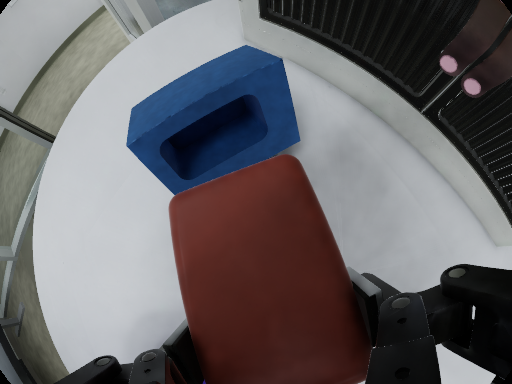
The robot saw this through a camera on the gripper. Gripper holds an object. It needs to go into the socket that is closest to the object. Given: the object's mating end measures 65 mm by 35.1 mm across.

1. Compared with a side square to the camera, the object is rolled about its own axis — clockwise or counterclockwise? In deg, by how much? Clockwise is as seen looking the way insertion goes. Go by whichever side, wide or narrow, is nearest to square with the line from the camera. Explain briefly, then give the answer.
Across its leading end, its midline runs from (184, 204) to (290, 165)
Square to the camera, that would run from (180, 200) to (290, 171)
So it's rolled about 10° counterclockwise
Answer: 10 degrees counterclockwise
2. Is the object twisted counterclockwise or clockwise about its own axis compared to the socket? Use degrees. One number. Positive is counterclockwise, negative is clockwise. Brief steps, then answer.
Across its leading end, its midline runs from (184, 204) to (290, 165)
Matched to the socket, that would run from (184, 205) to (290, 165)
So it's rolled about 1° clockwise
Answer: -1
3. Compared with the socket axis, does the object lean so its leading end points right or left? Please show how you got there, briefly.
Leading end at (235, 185)
50 mm back along its center line: (263, 285)
If it were straight, that would be at (282, 274)
The difference has a component of 23.3 px left
At about 2.52 px/mm, that's 23.3 / 2.52 = 9.2 mm
Its back end leans asin(9.2 / 50) = 11° that way, so its leading end points right
Answer: Right
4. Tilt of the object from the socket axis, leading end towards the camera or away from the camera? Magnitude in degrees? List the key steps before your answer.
If it were straight, the object would be seen about 49° from end-on
It's seen about 59° from end-on
Its back end leans 59 - 49 = 10° away from the camera, so its leading end points towards the camera
Answer: 10 degrees towards
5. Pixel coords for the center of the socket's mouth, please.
(216, 139)
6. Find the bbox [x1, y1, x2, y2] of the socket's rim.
[153, 89, 270, 183]
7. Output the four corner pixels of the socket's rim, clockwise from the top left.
(153, 147), (254, 89), (270, 135), (185, 183)
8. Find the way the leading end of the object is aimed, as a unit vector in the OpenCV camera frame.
[-0.27, -0.84, 0.46]
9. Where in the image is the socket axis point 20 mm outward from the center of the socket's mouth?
(226, 158)
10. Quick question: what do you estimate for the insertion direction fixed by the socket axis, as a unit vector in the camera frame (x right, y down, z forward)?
[-0.41, -0.68, 0.60]
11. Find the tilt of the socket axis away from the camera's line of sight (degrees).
35
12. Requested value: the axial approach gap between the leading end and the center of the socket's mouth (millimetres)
39.8
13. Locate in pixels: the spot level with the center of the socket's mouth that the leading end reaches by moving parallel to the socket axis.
(213, 143)
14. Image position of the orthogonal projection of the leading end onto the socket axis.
(238, 181)
